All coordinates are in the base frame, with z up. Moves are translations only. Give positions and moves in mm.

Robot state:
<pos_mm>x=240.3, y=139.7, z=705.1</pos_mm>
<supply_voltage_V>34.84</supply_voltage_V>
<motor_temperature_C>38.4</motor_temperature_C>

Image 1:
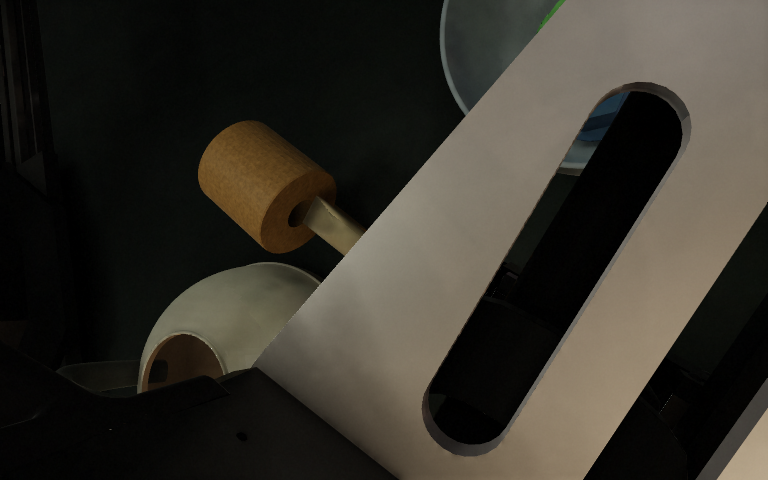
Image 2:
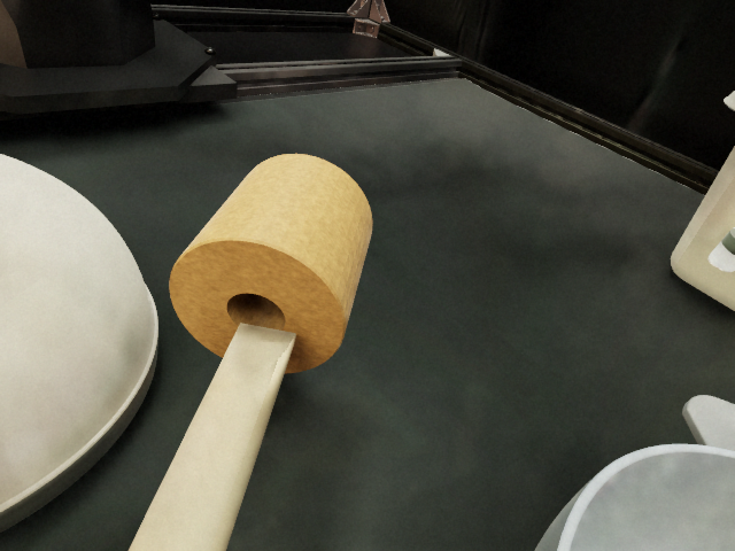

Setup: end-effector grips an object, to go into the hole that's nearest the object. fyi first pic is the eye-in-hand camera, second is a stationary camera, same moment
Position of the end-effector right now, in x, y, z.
x=240.3, y=139.7, z=705.1
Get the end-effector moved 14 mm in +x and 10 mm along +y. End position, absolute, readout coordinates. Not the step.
x=254.3, y=149.7, z=705.1
